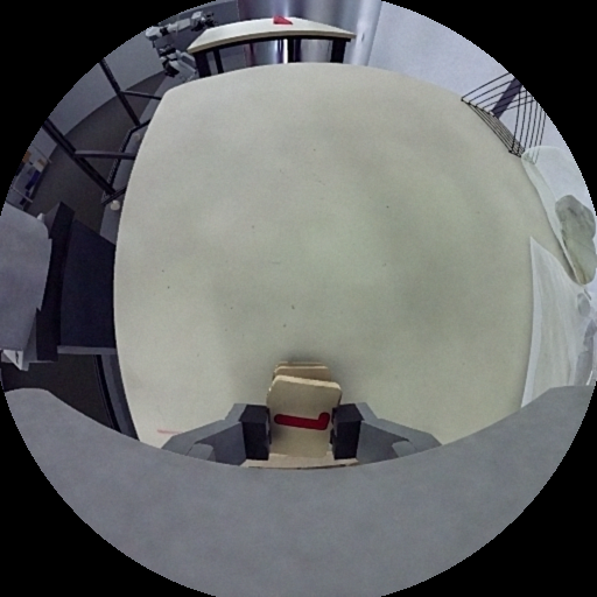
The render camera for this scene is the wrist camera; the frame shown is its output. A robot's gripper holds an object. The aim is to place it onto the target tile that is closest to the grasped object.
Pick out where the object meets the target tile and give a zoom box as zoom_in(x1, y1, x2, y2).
zoom_in(240, 320, 370, 450)
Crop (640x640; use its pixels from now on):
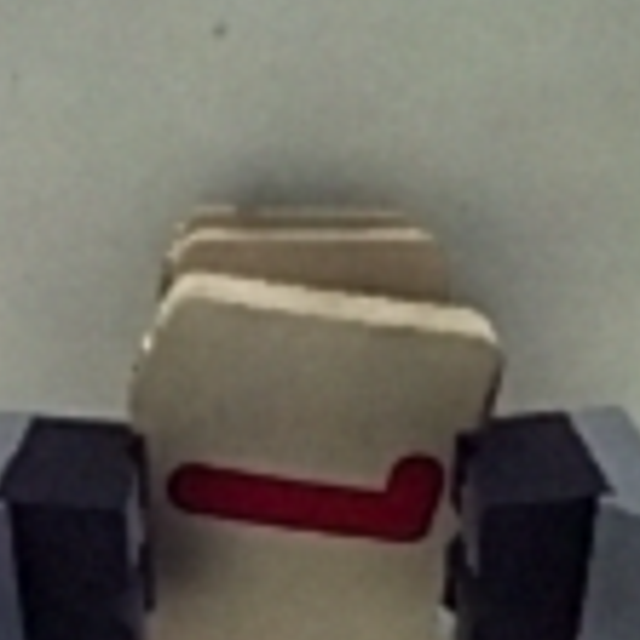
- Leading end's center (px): (290, 477)
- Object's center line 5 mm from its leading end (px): (290, 506)
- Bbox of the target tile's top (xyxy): [158, 236, 451, 573]
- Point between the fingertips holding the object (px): (298, 485)
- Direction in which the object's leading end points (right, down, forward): [-0.01, 0.03, 1.00]
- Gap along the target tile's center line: 13.9 mm
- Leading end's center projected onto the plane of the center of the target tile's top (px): (287, 429)
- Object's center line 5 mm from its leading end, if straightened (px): (291, 497)

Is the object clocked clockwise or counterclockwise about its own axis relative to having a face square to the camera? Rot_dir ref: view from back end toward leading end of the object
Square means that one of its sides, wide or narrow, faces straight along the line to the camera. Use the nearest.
Clockwise

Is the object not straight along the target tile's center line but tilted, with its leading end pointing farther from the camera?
No

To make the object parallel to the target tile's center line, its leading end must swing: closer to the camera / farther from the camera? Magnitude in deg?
Farther, 10 degrees

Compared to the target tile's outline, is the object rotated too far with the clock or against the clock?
with

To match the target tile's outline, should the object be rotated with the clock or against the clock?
against

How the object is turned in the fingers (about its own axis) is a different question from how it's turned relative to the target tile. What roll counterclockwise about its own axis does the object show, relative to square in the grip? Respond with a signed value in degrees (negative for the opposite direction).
-9

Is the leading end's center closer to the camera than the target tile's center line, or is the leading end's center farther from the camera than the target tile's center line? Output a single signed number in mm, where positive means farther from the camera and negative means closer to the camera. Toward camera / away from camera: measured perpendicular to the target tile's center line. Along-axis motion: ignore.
1.6
